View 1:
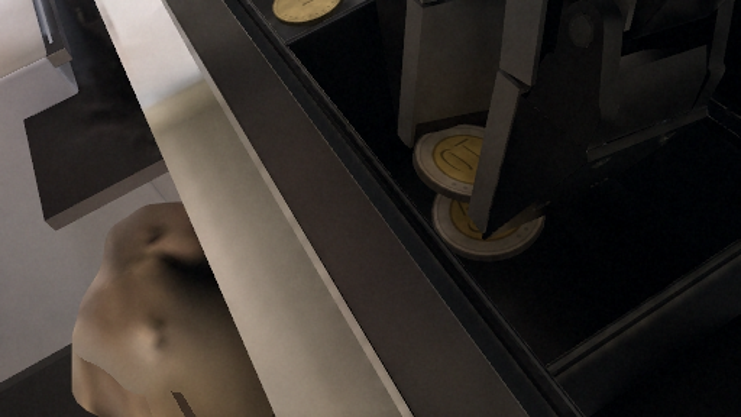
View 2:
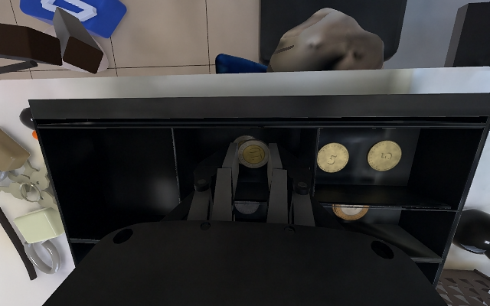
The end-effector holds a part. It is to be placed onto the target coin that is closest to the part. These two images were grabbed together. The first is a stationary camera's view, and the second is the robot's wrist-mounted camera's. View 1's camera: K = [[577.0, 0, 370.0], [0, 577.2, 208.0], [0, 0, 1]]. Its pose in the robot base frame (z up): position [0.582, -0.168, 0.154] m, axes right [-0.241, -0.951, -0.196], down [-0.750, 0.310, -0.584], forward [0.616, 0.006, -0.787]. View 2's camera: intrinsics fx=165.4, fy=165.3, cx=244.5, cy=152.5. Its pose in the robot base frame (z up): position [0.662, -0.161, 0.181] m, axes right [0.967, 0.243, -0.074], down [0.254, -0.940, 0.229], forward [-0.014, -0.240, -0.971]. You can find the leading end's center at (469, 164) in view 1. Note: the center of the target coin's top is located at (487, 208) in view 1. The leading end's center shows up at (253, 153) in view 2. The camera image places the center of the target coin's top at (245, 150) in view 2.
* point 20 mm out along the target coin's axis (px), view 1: (483, 153)
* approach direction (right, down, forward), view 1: [0.20, 0.58, 0.79]
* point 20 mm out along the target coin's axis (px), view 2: (244, 156)
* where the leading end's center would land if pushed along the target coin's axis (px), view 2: (254, 151)
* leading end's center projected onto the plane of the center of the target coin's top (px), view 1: (471, 189)
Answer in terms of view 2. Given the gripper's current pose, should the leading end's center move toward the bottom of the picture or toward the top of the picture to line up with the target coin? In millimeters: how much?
up, 0.4 mm
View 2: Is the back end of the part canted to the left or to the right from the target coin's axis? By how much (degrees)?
0°
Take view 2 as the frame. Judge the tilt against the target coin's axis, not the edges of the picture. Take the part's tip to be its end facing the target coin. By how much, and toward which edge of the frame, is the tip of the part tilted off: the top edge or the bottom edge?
18° toward the top edge
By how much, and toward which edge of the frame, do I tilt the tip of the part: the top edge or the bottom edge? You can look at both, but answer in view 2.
18° toward the bottom edge
